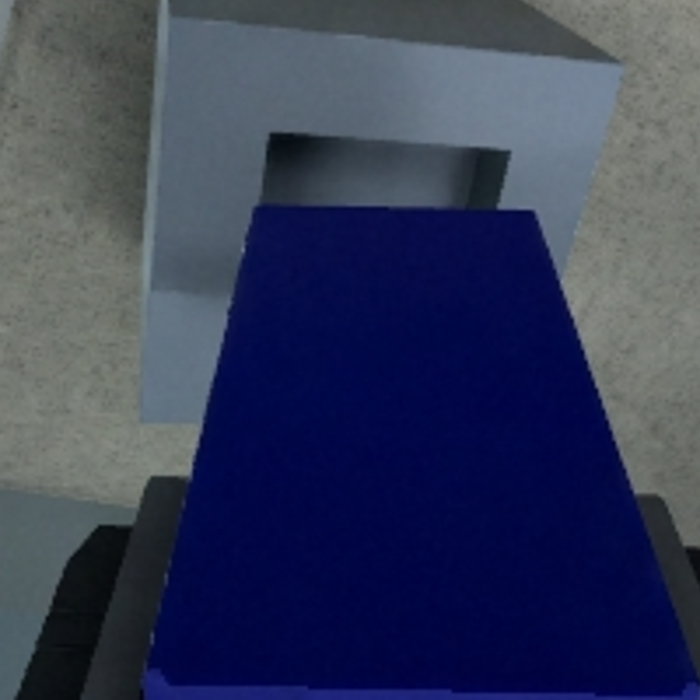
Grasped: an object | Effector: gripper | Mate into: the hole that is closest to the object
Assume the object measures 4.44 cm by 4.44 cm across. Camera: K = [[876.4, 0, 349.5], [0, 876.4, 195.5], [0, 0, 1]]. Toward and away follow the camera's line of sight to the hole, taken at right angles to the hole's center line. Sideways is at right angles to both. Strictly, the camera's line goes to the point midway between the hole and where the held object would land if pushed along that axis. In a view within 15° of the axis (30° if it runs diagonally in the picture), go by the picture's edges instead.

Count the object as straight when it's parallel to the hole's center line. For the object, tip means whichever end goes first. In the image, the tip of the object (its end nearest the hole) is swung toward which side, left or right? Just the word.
right

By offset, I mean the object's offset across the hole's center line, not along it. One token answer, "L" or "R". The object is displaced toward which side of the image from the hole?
L

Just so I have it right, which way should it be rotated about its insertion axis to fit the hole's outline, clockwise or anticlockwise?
Clockwise

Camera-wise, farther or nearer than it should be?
Nearer

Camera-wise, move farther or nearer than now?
Farther
